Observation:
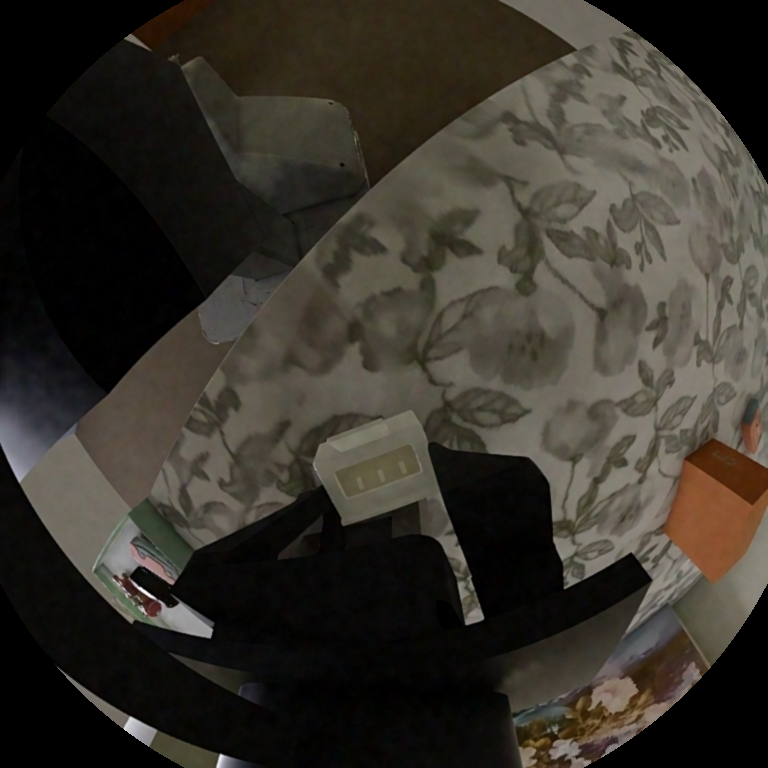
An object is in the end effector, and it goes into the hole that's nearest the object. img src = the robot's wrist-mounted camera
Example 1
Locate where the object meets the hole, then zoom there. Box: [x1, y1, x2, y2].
[200, 350, 540, 690]
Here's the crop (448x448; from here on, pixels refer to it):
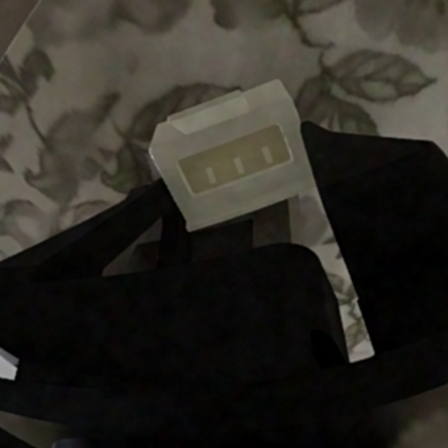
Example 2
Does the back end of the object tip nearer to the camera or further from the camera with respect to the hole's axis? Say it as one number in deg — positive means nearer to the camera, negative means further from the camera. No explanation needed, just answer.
0
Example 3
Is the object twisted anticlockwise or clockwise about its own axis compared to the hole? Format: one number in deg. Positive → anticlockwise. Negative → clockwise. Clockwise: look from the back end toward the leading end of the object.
+8
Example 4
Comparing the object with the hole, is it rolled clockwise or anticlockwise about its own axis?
anticlockwise
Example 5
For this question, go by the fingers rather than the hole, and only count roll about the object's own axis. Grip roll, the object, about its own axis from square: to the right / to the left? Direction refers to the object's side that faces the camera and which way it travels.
right
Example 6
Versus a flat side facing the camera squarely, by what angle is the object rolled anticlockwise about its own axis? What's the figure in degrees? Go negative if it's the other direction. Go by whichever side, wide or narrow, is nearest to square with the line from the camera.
-7
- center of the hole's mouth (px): x=185, y=257
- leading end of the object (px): x=251, y=192
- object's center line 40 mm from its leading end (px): x=208, y=95
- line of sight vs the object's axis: 59°
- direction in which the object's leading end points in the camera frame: [0.35, 0.92, 0.19]
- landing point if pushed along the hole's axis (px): x=263, y=218
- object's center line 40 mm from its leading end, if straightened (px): x=207, y=95
